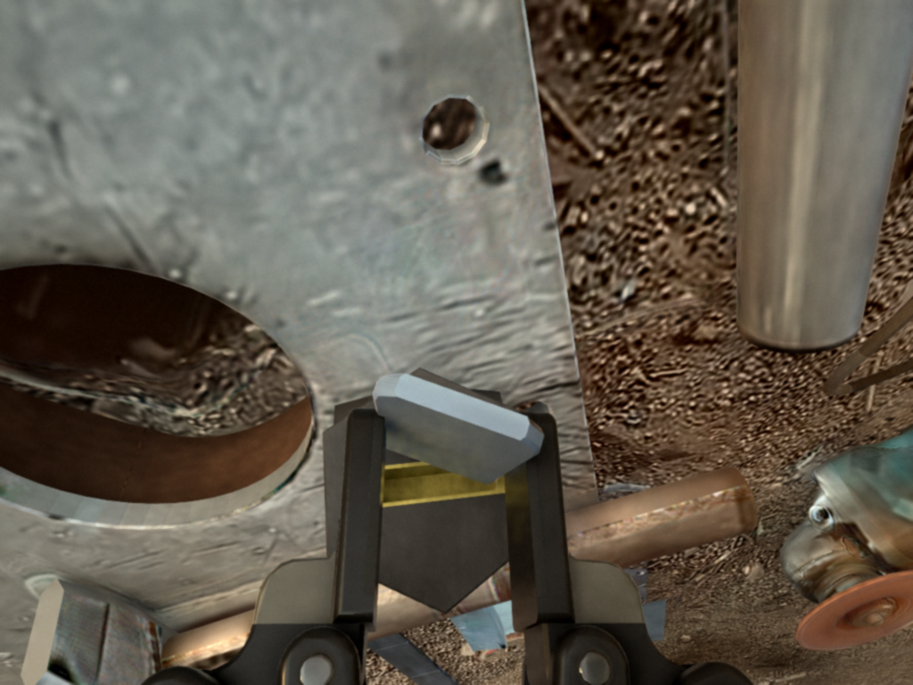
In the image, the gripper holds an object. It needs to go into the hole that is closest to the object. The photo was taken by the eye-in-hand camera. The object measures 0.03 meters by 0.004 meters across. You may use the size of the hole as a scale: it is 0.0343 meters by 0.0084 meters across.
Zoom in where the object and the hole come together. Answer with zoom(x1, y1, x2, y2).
zoom(320, 330, 570, 580)
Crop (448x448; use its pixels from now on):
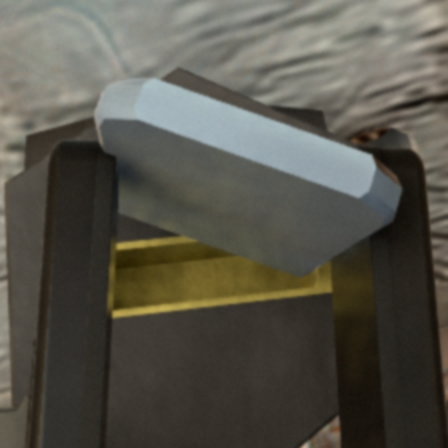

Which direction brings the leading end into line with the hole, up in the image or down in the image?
down

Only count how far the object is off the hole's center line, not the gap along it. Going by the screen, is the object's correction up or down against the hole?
The correction is down on the screen.

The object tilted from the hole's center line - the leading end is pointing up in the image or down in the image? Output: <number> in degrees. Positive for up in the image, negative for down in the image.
4

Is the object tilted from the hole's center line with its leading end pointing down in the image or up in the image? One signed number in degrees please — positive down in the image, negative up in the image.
-4

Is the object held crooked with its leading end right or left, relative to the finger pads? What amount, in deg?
right, 1°

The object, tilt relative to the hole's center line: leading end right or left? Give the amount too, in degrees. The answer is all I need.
0°

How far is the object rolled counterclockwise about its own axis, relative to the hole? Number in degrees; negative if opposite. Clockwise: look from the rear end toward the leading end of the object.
-25

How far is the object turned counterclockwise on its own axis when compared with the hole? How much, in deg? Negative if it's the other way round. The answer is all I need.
-25

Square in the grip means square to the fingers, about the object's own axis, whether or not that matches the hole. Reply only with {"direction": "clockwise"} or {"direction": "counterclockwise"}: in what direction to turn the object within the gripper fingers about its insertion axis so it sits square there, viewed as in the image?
{"direction": "counterclockwise"}

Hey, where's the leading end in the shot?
(213, 231)

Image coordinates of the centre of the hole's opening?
(200, 270)

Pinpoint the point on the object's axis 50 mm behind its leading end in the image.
(242, 166)

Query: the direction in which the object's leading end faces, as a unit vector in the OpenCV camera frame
[-0.09, 0.32, 0.94]

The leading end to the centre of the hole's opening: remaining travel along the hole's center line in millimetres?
Unclear from nearly end-on: roughly 0 to 4 mm. A look from the side would help.

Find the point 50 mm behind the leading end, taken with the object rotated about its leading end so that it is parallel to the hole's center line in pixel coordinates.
(242, 134)

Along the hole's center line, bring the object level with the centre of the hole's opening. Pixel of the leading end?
(212, 234)
